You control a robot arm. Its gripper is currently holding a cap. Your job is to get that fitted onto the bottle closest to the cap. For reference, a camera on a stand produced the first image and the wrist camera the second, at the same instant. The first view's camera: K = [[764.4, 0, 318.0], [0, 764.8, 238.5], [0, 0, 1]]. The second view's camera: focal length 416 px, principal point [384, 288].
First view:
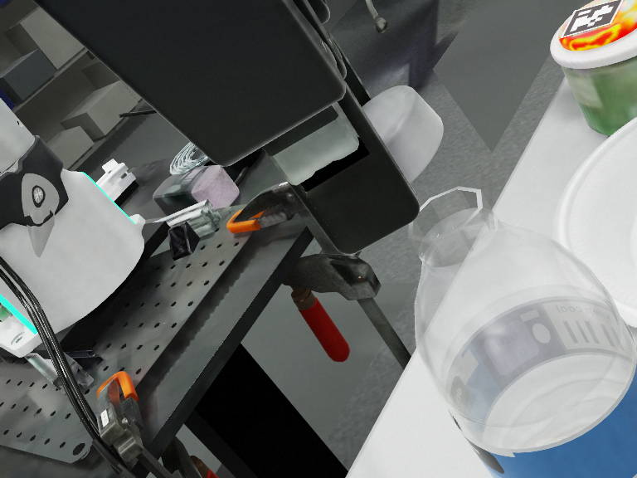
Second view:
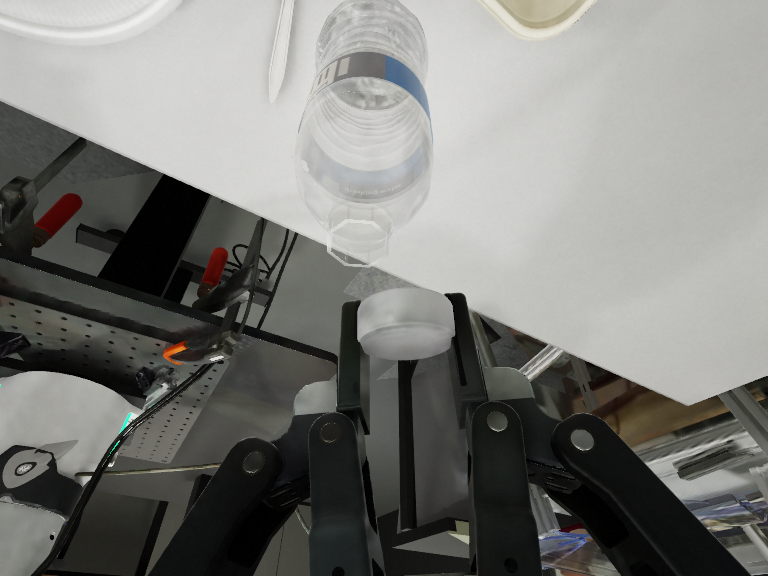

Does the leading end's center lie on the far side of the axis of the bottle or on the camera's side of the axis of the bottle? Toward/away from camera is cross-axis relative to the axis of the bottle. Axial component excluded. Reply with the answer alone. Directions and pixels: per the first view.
camera's side
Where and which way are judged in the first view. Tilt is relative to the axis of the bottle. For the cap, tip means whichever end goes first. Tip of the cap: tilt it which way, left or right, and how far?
13° to the left
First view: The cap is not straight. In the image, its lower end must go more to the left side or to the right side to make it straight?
left
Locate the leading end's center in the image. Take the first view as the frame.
[397, 161]
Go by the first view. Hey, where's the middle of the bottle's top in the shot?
[444, 214]
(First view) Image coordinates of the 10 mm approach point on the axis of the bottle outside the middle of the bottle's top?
[428, 187]
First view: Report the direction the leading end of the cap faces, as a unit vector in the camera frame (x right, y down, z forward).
[0.69, 0.60, 0.41]
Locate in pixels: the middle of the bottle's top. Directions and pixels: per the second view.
[359, 244]
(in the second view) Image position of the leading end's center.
[404, 308]
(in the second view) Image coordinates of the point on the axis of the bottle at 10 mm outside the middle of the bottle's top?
[357, 264]
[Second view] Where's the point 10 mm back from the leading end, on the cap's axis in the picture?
[406, 338]
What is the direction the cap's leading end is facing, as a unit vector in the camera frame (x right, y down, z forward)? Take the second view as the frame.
[-0.03, -0.87, 0.49]
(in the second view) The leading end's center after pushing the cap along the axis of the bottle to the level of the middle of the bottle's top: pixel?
[402, 246]
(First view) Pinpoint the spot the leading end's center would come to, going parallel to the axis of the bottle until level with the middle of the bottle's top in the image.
[448, 246]
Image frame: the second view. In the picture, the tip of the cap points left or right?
left
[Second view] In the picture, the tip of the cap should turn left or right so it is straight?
right
